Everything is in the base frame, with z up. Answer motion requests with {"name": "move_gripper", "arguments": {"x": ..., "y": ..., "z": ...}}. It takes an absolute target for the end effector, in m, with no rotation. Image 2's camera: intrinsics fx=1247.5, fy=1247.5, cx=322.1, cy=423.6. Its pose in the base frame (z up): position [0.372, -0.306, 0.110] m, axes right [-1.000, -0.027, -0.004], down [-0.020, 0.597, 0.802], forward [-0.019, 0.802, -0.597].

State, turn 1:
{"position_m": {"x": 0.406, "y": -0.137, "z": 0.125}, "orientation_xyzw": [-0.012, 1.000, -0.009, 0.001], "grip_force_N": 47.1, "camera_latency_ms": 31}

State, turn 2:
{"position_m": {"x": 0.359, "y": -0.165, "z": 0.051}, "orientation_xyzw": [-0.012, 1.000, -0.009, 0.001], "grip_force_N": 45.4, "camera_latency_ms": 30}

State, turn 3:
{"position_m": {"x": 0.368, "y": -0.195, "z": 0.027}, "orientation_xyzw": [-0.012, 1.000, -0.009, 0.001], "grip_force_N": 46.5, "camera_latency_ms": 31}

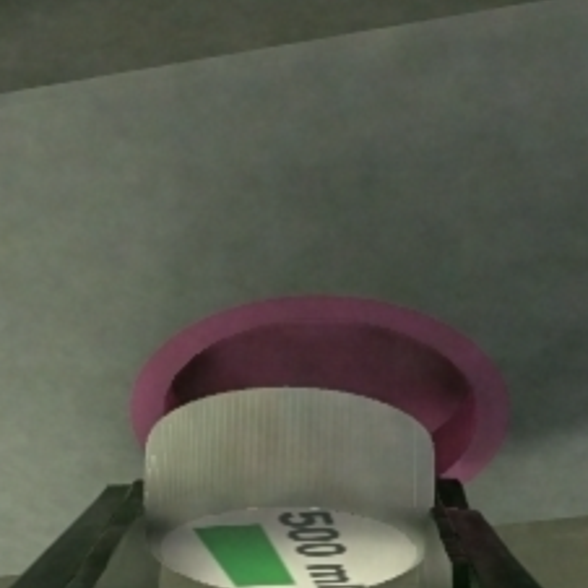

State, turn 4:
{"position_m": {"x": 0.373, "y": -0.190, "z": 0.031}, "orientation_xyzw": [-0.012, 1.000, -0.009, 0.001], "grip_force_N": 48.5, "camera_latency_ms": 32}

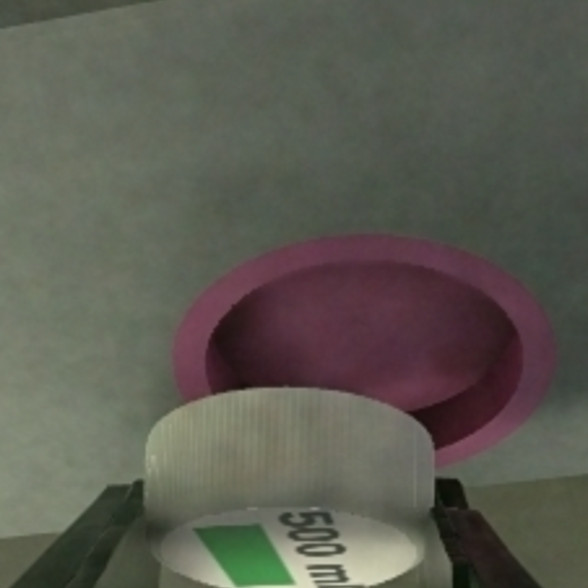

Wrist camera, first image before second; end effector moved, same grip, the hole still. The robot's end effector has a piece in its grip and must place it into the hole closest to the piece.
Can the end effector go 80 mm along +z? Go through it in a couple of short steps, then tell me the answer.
Now at {"x": 0.373, "y": -0.190, "z": 0.031}
Move by {"x": 0.000, "y": 0.000, "z": 0.080}
x: 0.373 + 0.000 = 0.373
y: -0.190 + 0.000 = -0.190
z: 0.031 + 0.080 = 0.111
=> {"name": "move_gripper", "arguments": {"x": 0.373, "y": -0.190, "z": 0.111}}
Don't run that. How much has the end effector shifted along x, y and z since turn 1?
{"x": -0.033, "y": -0.053, "z": -0.094}
